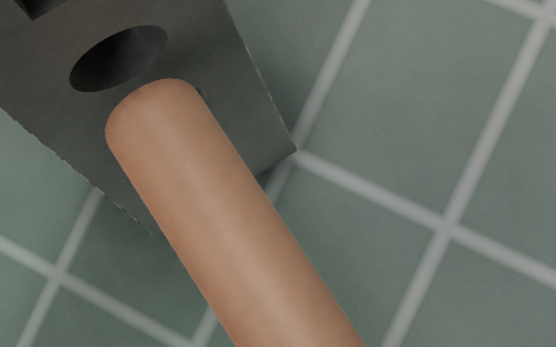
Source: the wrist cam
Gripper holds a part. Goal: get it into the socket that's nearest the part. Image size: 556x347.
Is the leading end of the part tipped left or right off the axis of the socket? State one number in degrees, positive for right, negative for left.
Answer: -3
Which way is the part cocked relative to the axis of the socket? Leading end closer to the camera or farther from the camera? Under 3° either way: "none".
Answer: none
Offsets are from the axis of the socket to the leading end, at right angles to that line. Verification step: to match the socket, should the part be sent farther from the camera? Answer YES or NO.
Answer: NO
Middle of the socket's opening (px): [119, 59]
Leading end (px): [141, 100]
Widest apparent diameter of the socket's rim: 109 px
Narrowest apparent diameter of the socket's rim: 47 px
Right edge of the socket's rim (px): [166, 33]
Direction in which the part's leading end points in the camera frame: [-0.54, -0.80, 0.27]
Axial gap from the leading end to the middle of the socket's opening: 5.9 mm
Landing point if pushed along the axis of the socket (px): [123, 70]
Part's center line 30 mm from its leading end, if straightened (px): [235, 267]
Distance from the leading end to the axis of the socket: 4.1 mm
